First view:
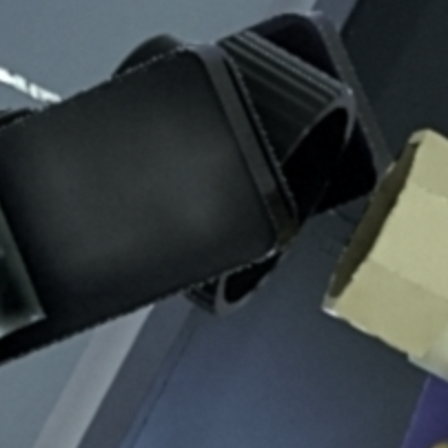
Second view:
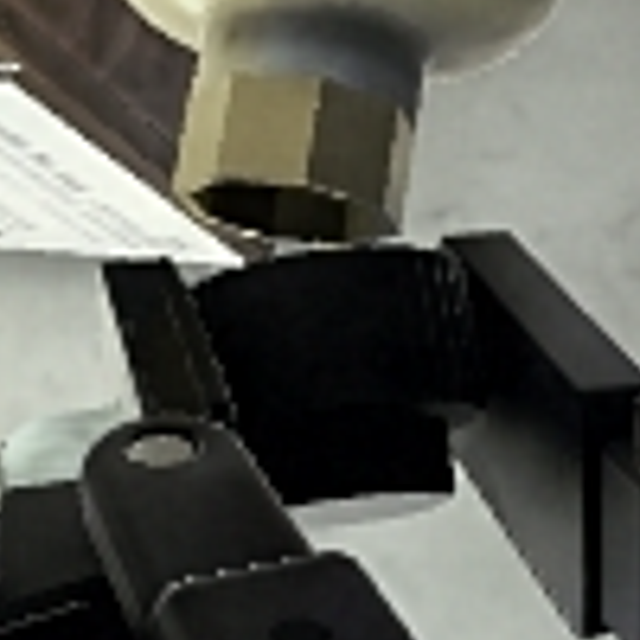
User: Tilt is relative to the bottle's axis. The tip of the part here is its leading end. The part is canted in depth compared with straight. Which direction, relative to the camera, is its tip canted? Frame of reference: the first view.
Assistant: Toward the camera
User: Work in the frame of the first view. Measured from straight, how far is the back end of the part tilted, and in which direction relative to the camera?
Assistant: 18°, away from the camera
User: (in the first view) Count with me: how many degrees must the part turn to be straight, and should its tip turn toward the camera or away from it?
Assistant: 18 degrees, away from the camera.
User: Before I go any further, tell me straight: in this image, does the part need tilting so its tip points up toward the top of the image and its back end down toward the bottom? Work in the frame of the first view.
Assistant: Yes
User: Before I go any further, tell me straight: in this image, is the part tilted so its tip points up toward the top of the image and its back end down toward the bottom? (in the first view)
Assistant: No
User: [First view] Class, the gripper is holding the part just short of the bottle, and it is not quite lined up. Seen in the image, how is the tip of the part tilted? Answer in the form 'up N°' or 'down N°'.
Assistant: down 2°
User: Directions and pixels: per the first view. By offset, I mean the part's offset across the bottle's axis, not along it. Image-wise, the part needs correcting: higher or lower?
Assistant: Higher
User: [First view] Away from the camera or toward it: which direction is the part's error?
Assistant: Away from the camera.
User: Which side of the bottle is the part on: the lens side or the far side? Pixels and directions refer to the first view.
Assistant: the far side
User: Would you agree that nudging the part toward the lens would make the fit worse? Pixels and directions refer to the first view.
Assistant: No
